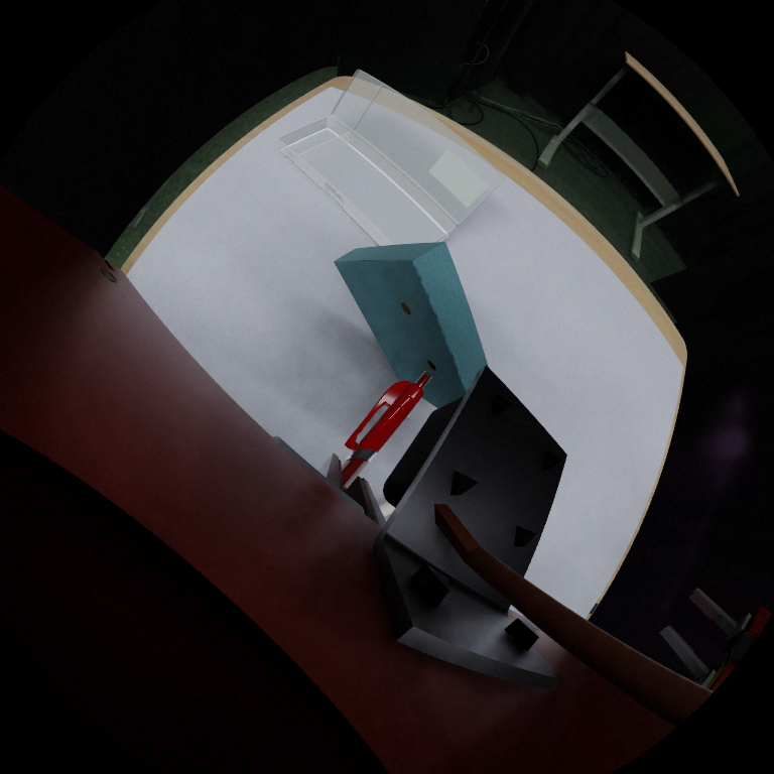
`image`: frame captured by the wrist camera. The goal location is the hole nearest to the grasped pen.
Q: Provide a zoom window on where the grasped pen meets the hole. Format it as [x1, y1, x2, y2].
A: [360, 330, 470, 440]
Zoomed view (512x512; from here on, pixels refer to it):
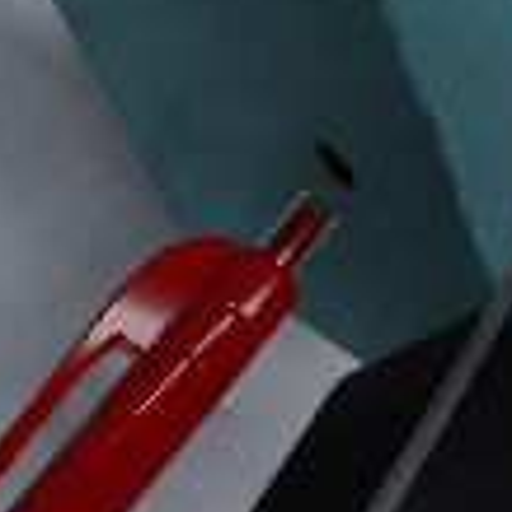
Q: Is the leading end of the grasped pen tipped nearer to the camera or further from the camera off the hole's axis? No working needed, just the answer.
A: Further
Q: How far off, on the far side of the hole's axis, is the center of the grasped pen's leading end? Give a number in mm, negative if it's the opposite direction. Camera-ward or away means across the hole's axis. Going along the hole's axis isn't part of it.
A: -2
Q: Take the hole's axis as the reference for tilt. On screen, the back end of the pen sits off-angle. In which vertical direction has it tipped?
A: Down
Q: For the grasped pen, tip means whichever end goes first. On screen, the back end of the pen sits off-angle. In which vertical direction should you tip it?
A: Up
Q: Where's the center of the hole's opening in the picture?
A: (335, 165)
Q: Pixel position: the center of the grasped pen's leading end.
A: (324, 200)
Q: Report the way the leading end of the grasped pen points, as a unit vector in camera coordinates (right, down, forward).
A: [0.62, -0.73, 0.30]
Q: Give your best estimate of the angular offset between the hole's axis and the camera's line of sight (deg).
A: 70°
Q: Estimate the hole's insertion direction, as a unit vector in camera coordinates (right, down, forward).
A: [0.78, -0.60, 0.19]
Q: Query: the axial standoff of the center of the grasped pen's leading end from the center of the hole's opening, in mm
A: 5 mm
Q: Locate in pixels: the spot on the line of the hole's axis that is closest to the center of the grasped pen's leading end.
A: (308, 186)
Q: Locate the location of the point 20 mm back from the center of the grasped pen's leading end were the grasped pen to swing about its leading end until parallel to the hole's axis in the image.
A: (198, 298)
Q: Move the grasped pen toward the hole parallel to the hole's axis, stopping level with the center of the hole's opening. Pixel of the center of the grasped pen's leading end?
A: (352, 178)
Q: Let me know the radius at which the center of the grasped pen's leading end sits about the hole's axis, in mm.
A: 3 mm
